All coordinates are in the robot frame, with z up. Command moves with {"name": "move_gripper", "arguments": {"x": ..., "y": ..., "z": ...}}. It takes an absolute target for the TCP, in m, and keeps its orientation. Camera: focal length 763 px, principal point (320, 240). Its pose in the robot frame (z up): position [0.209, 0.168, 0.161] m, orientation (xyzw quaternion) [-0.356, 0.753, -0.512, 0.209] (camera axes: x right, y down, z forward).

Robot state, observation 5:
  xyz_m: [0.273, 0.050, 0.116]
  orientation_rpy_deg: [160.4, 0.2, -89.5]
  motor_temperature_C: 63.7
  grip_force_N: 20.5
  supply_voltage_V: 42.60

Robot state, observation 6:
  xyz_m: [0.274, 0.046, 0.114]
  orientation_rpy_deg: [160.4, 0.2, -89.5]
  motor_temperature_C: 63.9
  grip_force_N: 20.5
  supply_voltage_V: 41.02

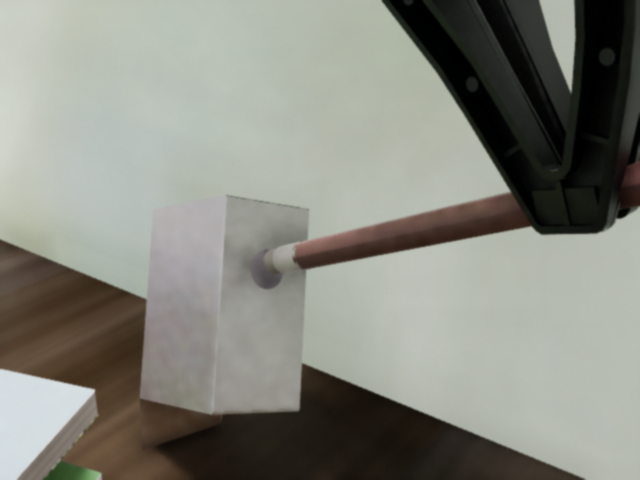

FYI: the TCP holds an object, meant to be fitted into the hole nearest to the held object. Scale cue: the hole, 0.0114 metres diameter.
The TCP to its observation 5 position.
{"name": "move_gripper", "arguments": {"x": 0.273, "y": 0.050, "z": 0.116}}

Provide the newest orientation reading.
[160.4, 0.2, -89.5]

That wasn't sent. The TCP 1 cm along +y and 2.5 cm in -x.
{"name": "move_gripper", "arguments": {"x": 0.249, "y": 0.056, "z": 0.114}}
